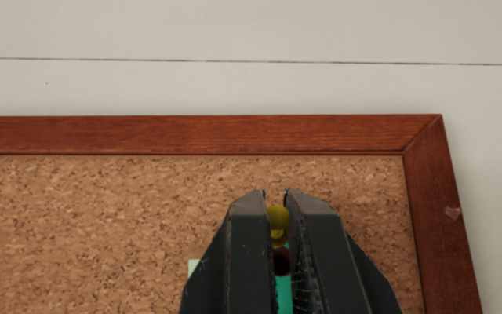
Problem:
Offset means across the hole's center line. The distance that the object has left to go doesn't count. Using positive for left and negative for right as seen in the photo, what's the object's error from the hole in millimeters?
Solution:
+1 mm
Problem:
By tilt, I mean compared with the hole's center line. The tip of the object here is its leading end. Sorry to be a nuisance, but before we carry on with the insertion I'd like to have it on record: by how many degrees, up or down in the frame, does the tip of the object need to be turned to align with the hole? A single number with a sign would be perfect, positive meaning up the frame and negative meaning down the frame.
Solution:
+10°
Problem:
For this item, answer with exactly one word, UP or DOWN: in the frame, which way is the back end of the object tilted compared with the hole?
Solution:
UP
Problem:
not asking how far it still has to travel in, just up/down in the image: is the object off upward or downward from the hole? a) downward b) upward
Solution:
b
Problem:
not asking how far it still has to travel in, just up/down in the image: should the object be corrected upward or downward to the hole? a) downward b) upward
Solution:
a
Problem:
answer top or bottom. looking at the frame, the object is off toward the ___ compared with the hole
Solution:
top
